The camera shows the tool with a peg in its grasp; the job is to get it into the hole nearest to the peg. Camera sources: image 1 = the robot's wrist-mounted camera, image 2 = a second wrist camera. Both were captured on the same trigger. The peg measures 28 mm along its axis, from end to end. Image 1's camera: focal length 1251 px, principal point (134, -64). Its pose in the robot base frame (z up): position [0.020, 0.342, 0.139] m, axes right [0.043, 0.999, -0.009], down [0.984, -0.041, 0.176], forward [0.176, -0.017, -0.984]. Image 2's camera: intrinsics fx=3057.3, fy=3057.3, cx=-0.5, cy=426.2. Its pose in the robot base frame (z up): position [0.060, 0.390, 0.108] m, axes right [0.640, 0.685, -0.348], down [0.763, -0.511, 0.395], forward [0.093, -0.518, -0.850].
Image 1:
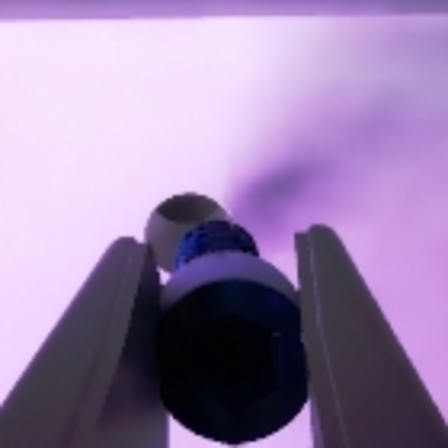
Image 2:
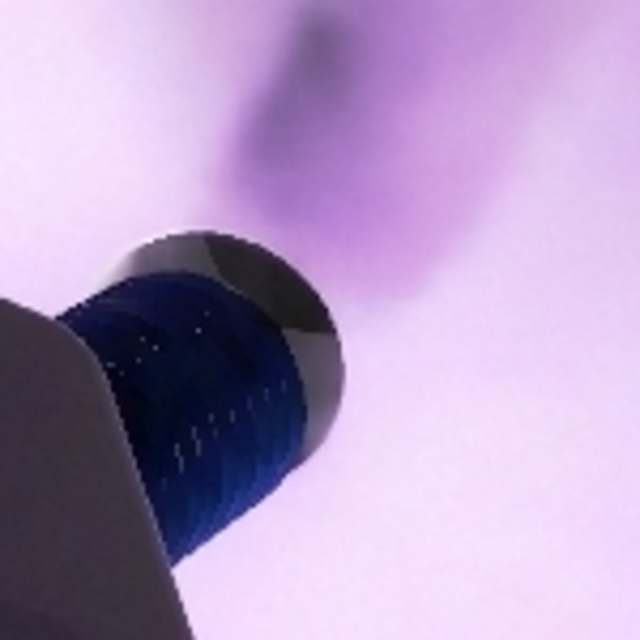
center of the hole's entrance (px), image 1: (189, 236)
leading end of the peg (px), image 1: (217, 259)
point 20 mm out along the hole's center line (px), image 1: (197, 332)
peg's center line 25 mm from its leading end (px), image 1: (231, 349)
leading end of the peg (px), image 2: (186, 393)
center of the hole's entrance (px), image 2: (209, 362)
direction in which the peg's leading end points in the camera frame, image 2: [0.46, -0.27, 0.85]
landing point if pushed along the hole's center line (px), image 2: (251, 309)
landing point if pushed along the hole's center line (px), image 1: (213, 229)

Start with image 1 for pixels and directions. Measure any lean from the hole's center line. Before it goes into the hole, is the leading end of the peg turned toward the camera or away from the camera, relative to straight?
away

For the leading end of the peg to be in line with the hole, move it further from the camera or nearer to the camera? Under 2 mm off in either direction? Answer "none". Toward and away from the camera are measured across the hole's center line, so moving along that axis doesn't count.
none

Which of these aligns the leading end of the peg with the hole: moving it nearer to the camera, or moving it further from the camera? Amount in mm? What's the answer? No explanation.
0 mm

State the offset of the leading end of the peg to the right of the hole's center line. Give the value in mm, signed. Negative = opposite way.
+2

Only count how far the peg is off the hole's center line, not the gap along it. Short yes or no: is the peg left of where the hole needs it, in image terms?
No

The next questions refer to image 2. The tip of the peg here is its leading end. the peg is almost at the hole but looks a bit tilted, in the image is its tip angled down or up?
its tip is angled down.
